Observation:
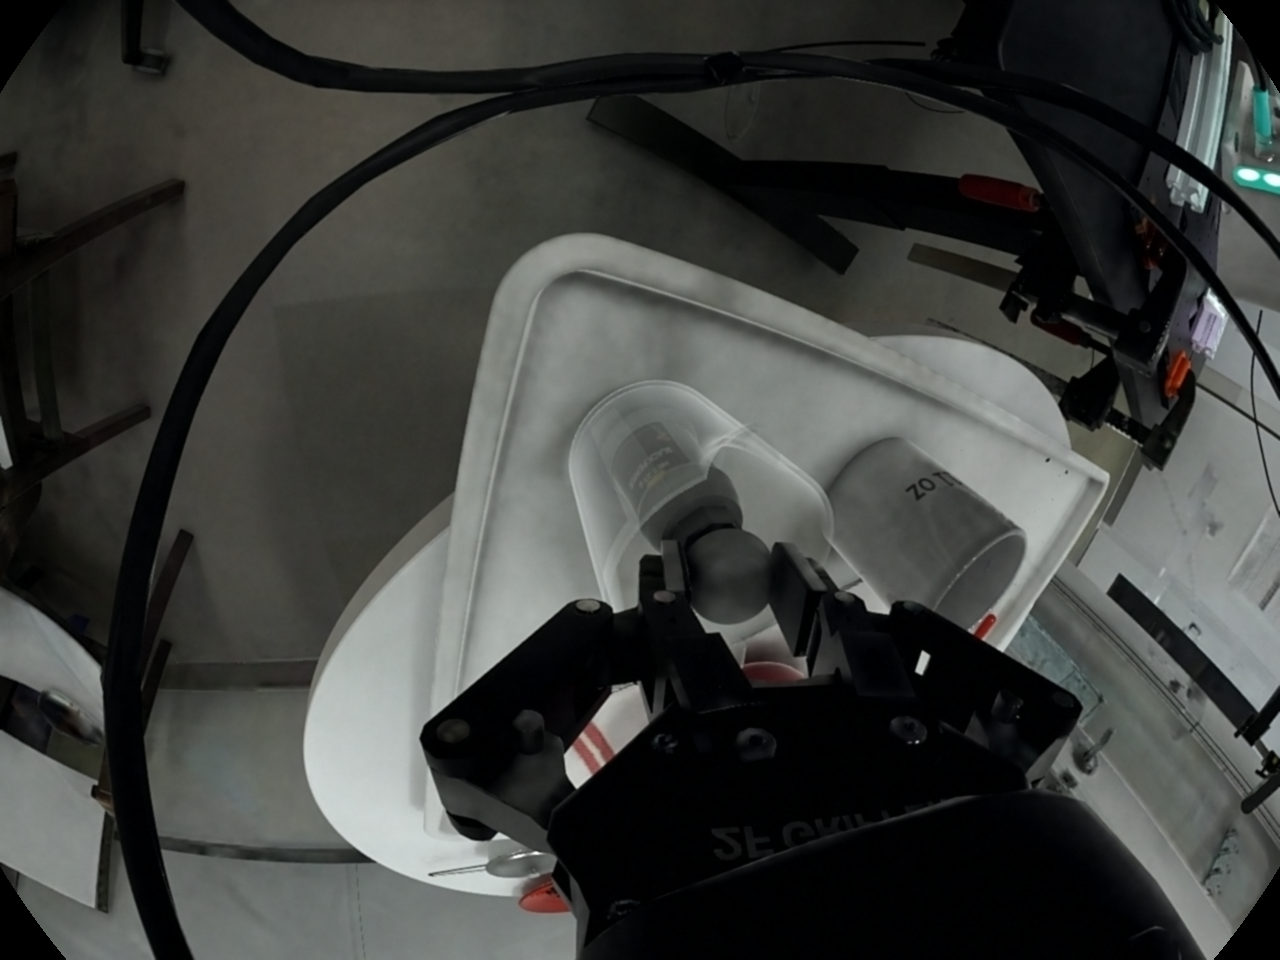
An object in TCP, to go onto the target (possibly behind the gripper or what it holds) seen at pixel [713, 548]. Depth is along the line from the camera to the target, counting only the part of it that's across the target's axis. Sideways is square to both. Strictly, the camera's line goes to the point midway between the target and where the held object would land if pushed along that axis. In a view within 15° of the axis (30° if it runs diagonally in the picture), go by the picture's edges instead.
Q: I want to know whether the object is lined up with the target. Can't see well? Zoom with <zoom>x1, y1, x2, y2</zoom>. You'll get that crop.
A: <zoom>650, 480, 810, 640</zoom>
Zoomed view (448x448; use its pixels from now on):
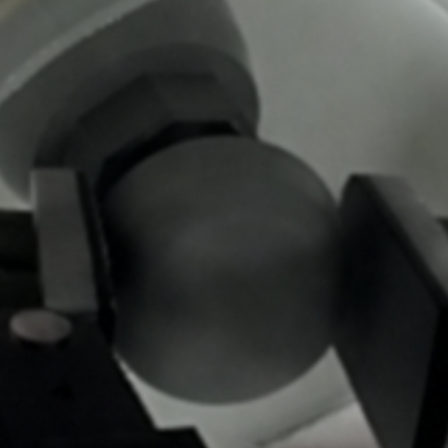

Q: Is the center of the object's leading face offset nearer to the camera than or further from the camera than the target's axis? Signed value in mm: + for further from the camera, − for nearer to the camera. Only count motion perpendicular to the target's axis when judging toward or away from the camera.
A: 2.2

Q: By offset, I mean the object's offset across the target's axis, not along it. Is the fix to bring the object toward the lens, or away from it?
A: Toward the lens, 2.2 mm.

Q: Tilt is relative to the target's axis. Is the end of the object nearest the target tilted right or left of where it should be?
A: right

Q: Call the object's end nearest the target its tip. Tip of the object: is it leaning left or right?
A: Right.

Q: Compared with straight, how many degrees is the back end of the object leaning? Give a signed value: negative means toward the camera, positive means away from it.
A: -24°

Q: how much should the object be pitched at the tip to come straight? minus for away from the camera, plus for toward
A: +24°
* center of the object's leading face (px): (215, 259)
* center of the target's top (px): (177, 190)
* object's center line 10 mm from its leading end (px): (229, 298)
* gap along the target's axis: 10.5 mm
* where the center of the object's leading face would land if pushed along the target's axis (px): (178, 204)
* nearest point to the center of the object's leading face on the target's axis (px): (215, 246)
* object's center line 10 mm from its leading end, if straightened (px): (253, 316)
